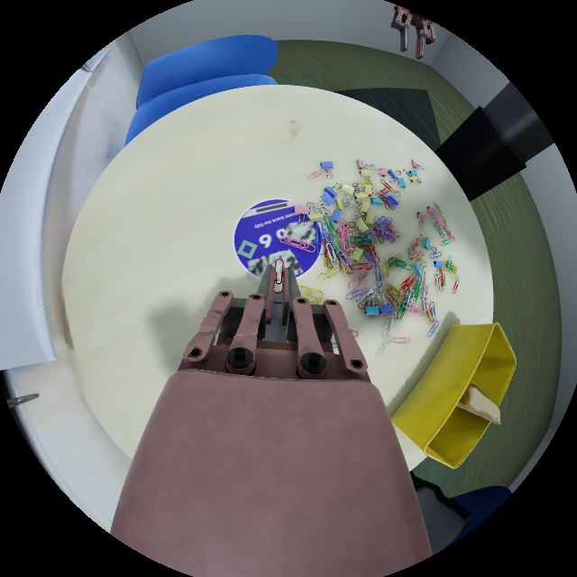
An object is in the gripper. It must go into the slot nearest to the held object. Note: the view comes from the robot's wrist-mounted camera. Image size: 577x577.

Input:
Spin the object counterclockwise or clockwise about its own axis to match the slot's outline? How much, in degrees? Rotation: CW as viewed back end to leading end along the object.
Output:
Can't tell exactly from this view: somewhere between 20° clockwise and 27° counterclockwise. I'd look again from closer, or from another side.
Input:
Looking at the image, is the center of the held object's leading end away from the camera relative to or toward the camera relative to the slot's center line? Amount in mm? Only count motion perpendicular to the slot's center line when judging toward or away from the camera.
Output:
toward, 1.7 mm
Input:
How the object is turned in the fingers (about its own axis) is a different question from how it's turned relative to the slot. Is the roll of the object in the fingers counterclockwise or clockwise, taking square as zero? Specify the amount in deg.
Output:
Can't tell exactly from this view: probably between 13° clockwise and 34° counterclockwise. I'd look again from closer, or from another side.
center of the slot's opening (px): [279, 303]
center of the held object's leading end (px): [277, 293]
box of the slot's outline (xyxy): [273, 301, 285, 304]
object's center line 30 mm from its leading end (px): [280, 262]
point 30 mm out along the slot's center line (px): [282, 273]
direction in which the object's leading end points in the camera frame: [-0.10, 0.89, 0.45]
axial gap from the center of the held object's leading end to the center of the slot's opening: 10.5 mm
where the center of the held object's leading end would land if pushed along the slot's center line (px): [276, 303]
